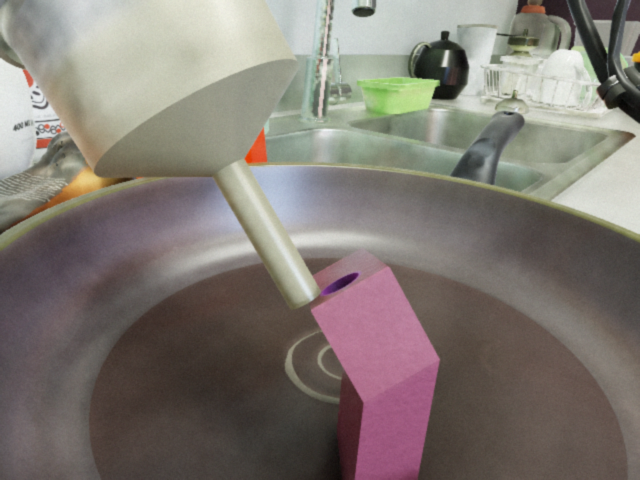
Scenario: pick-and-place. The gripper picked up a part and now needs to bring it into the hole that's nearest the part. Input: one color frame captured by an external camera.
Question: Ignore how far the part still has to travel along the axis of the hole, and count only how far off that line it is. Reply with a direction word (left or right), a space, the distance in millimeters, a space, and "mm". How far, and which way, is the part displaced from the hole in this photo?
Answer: left 10.8 mm
